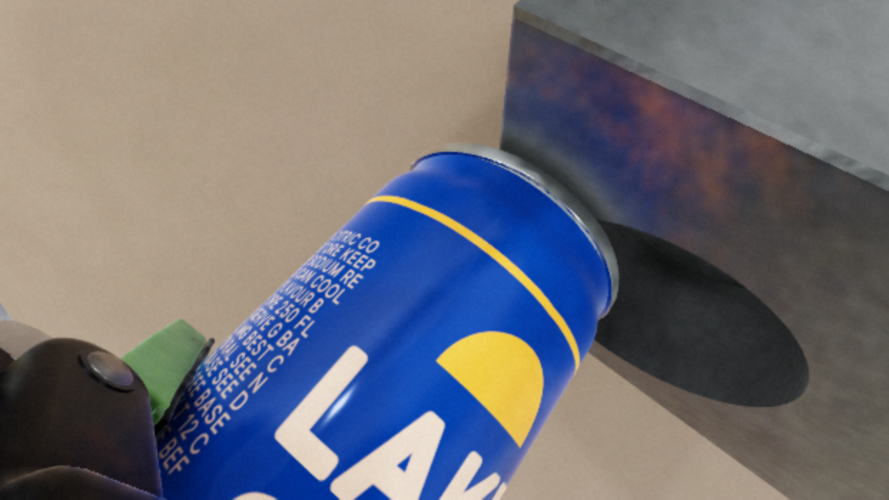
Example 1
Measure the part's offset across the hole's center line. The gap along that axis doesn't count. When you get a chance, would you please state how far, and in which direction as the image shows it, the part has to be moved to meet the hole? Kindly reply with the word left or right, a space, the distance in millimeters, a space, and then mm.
right 32 mm
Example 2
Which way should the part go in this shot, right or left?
It should go right.
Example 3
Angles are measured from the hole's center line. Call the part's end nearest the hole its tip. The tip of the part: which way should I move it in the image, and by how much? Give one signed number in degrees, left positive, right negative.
-2.6°
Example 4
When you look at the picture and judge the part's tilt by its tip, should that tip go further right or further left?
The tip should go further right.
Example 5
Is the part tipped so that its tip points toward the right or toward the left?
Its tip points toward the left.
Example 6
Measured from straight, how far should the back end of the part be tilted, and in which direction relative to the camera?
3.9°, away from the camera
